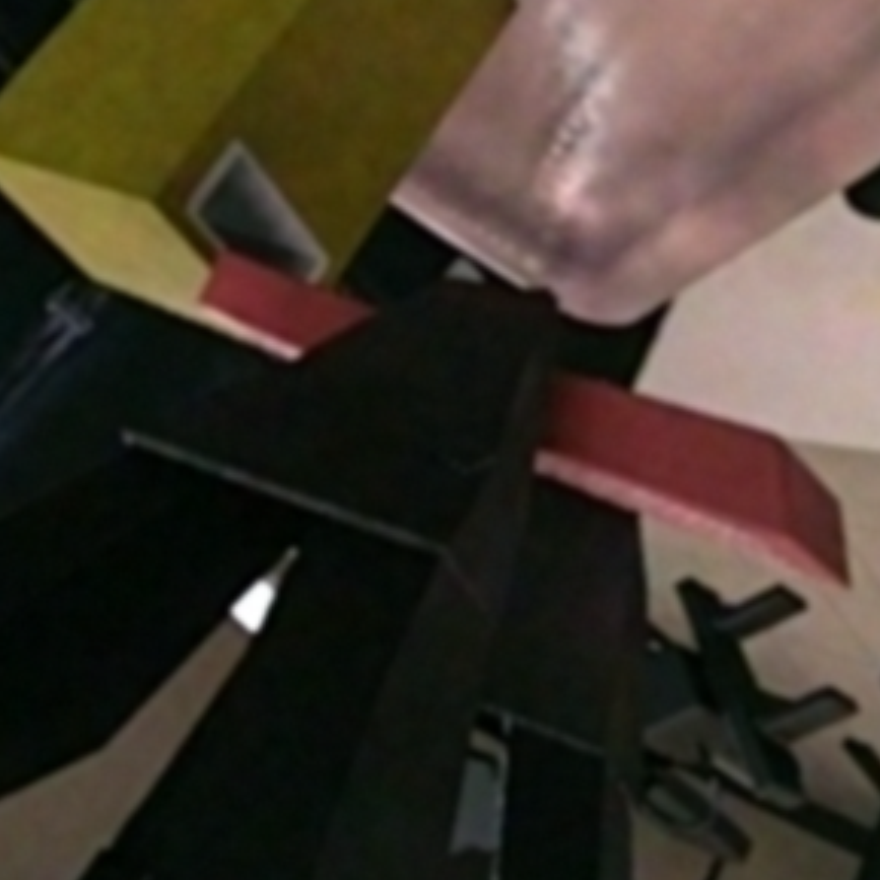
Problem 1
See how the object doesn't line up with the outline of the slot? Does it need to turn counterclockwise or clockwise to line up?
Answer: clockwise

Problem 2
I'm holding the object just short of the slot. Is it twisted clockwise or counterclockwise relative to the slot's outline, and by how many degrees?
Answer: Counterclockwise, 13.0 degrees.

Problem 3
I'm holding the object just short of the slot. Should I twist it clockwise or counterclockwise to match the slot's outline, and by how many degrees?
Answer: Clockwise, 13.0 degrees.

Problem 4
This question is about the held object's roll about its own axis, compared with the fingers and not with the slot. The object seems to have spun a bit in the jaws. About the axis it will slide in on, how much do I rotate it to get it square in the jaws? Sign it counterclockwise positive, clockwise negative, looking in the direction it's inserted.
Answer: -18.5°

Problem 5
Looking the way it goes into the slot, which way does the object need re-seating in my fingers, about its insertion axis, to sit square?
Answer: Clockwise

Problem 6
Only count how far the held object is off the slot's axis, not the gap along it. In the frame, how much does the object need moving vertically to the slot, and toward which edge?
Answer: 10.0 mm, toward the top edge

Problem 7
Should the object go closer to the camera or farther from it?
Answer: Farther
